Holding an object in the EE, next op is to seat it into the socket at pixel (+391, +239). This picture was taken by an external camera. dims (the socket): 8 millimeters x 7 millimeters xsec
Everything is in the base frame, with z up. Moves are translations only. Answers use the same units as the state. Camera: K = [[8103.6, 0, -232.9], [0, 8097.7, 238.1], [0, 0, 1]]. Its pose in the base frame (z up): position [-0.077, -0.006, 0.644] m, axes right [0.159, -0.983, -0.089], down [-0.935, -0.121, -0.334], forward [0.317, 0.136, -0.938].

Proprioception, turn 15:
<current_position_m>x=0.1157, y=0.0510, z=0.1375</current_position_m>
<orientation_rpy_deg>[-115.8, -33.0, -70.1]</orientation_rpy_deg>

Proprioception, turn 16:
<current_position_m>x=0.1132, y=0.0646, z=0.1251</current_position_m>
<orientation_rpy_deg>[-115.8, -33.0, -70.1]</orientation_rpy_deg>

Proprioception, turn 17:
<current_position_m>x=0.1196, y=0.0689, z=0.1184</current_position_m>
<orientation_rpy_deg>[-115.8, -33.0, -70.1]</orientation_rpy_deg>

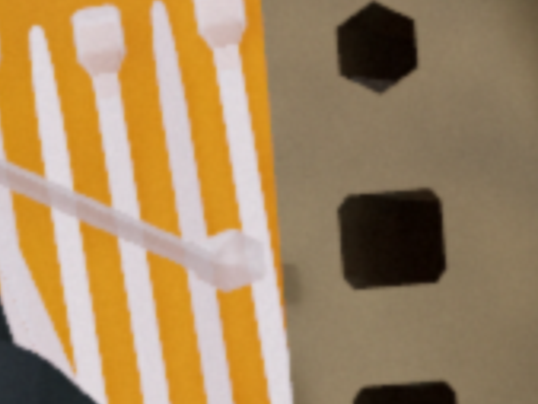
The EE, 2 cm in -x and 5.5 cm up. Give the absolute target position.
x=0.0996, y=0.0689, z=0.1734
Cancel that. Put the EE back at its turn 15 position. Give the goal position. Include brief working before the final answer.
Now at x=0.1196, y=0.0689, z=0.1184
Move by x=-0.0039, y=-0.0179, z=0.0191
x: 0.1196 - 0.0039 = 0.1157
y: 0.0689 - 0.0179 = 0.0510
z: 0.1184 + 0.0191 = 0.1375
Answer: x=0.1157, y=0.0510, z=0.1375
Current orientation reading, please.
[-115.8, -33.0, -70.1]
